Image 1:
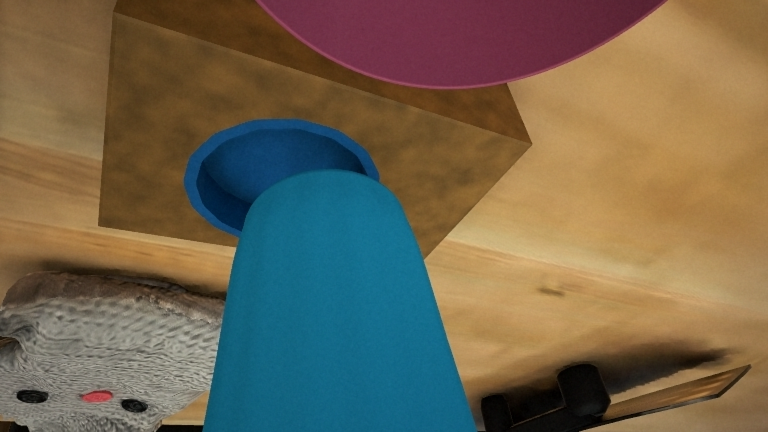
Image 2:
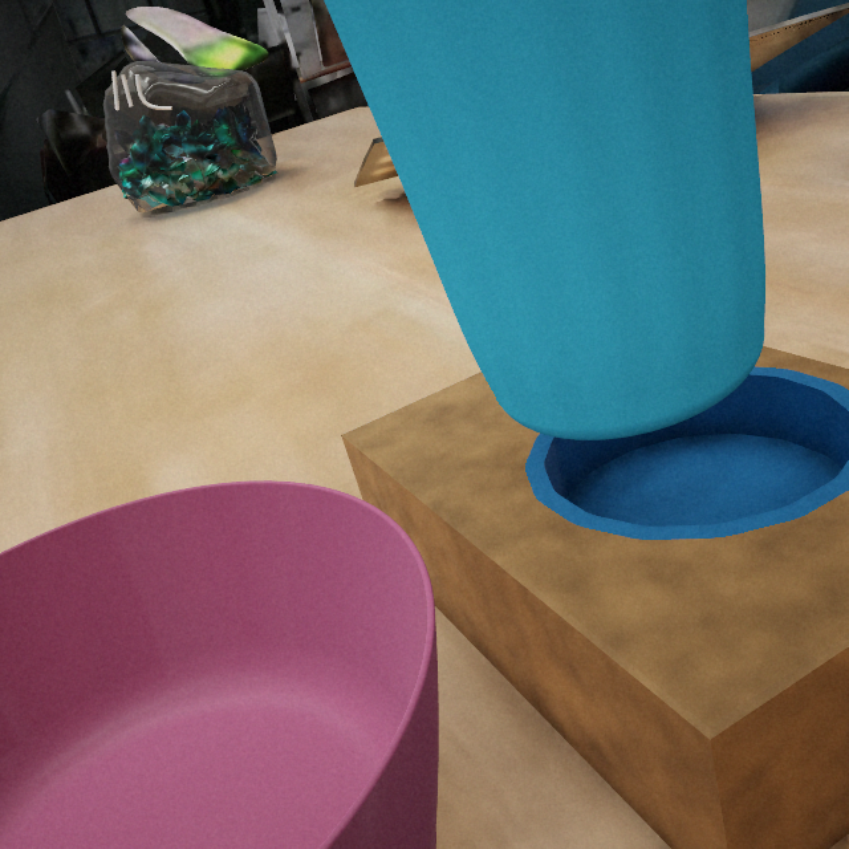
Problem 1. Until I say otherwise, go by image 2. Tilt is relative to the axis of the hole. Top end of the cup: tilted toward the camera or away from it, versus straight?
Toward
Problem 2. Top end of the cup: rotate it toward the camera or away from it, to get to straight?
Away
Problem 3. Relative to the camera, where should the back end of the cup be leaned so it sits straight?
Away from the camera
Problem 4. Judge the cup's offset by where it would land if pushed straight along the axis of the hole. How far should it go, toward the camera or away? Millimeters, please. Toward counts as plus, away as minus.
+9.1 mm
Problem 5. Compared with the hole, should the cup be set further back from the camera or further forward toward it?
Further forward
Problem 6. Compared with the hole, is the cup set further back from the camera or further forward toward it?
Further back
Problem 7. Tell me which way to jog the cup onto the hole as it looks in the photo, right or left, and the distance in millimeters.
Right, 10.4 millimeters
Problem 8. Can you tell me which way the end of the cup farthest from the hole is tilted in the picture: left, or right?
Left
